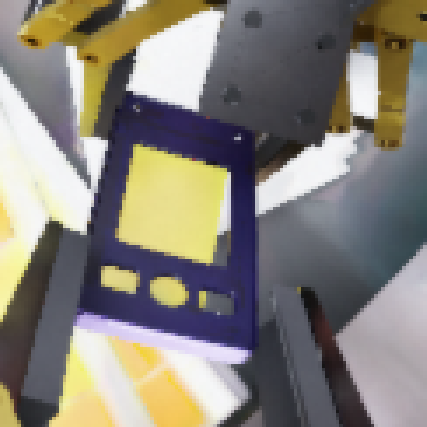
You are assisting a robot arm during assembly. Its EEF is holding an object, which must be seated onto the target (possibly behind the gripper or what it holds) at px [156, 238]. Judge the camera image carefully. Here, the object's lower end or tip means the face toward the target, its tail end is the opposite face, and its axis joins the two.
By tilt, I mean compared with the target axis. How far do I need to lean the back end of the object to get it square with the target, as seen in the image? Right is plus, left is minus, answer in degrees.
-6°

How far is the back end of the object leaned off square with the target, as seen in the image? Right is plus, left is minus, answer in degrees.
6°

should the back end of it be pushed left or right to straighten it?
left

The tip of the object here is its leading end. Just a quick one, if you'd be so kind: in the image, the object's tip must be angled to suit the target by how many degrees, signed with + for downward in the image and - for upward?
-29°

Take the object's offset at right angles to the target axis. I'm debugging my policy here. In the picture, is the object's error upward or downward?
Downward
